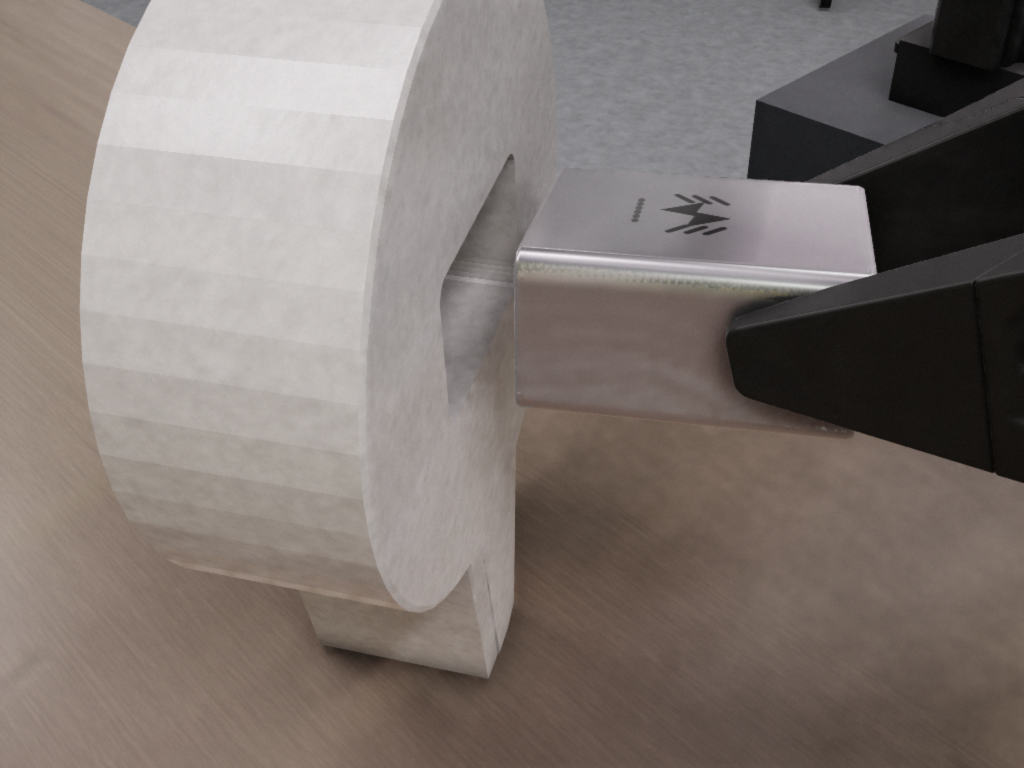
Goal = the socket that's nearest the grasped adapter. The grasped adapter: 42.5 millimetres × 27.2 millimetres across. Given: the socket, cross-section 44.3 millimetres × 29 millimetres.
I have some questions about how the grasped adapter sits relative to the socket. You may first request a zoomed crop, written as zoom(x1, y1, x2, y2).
zoom(310, 0, 920, 610)
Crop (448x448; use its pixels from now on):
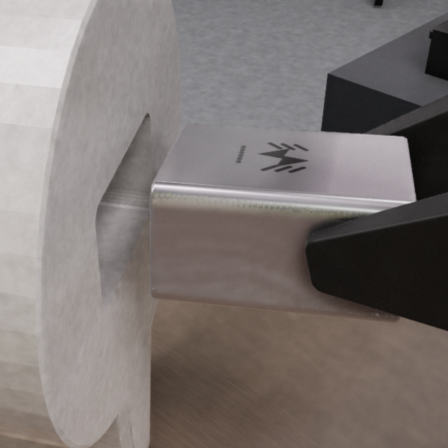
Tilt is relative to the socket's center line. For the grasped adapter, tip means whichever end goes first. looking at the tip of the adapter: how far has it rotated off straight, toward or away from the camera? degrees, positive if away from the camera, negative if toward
-2°
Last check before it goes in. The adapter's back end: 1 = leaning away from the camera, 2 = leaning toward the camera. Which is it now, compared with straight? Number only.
1
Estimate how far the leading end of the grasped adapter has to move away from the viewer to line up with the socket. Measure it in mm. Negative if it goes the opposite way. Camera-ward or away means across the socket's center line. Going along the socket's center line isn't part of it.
3
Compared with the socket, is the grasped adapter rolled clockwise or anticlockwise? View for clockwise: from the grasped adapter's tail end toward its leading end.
Clockwise
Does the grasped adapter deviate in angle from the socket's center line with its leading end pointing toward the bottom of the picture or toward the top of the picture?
Down
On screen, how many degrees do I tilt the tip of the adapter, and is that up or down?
3°, up
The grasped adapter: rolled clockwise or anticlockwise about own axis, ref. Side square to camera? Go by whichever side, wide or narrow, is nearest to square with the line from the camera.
Anticlockwise
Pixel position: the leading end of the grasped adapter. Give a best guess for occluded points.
(167, 206)
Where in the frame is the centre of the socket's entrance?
(127, 208)
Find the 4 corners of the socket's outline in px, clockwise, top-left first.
(149, 106), (153, 205), (103, 317), (94, 212)
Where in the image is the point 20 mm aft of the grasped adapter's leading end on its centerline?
(256, 213)
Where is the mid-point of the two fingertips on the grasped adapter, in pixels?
(314, 224)
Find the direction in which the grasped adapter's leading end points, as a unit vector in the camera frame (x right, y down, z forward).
[-0.98, -0.10, 0.19]
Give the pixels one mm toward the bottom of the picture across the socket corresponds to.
4.3
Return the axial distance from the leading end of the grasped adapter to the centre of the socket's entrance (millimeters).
10 mm
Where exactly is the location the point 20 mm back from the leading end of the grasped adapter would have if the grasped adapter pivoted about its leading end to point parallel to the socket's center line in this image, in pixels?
(255, 217)
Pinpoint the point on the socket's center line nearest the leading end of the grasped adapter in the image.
(169, 214)
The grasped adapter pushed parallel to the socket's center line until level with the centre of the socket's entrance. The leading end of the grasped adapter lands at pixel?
(125, 200)
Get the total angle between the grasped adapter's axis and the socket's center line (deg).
3°
